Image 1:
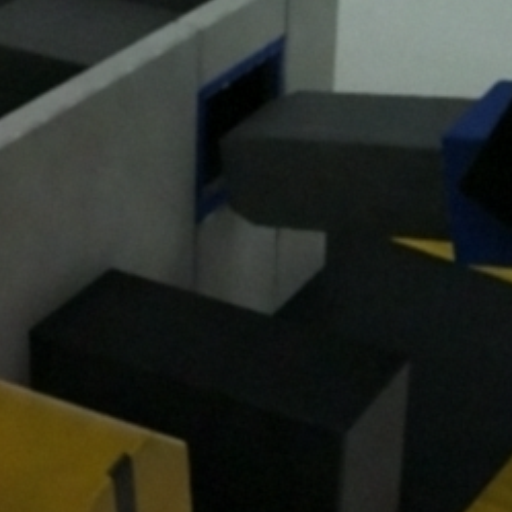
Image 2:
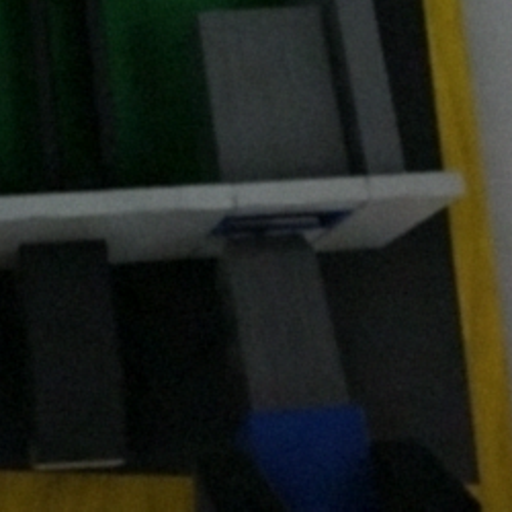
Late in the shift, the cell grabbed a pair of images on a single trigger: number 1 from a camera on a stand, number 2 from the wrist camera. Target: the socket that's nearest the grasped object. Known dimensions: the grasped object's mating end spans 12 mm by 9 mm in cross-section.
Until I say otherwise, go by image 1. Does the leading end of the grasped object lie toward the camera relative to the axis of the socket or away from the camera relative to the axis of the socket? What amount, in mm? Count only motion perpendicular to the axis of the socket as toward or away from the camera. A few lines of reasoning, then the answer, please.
Image 1: leading end at (248, 154), socket at (242, 128)
Image 2: leading end at (259, 243), socket at (280, 222)
Let g be the gap along the axis, d the offset away from image 1's camera, and s the offset downward in image 1
s ≈ 2.3 mm
In image 1 it looks 1.2 mm out along the axis: 0.9 g + 0.43 d = 1.2
In image 2 it looks -3.1 mm across the axis (right is positive): 0.75 d - 0.66 s = -3.1
Solving: g = 2.3 mm, d = -2.1 mm
Final answer: toward, 2.1 mm
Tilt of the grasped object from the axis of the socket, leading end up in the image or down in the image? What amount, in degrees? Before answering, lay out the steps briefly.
Leading end at (248, 154)
20 mm back along its center line: (444, 167)
If it were straight, that would be at (444, 205)
The difference has a component of 36.3 px up in the image
At about 11.22 px/mm, that's 36.3 / 11.22 = 3.2 mm
Its back end leans asin(3.2 / 20) = 9° that way, so its leading end points down in the image
Final answer: down, 9°
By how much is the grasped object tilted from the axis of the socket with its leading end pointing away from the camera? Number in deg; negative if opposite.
+5
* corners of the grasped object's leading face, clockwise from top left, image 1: (213, 137), (270, 94), (281, 171), (226, 217)
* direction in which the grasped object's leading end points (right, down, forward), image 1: [-0.90, -0.04, 0.43]
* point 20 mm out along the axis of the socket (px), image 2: (305, 380)
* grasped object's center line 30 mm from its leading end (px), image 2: (307, 480)
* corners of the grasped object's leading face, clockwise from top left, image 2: (222, 235), (306, 229), (295, 251), (215, 256)
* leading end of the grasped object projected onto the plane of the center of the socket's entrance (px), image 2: (257, 225)
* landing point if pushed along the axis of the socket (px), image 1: (226, 149)
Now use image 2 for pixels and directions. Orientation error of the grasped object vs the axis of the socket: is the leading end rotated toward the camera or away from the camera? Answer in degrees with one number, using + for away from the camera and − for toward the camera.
+10
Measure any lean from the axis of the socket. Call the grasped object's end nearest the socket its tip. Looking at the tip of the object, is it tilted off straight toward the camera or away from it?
Away
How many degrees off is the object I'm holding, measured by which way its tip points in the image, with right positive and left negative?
-2°
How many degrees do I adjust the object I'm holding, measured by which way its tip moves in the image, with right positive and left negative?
2°
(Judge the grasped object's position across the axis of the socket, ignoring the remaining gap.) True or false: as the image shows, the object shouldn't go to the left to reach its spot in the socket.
True
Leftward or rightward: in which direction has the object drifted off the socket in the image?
Leftward
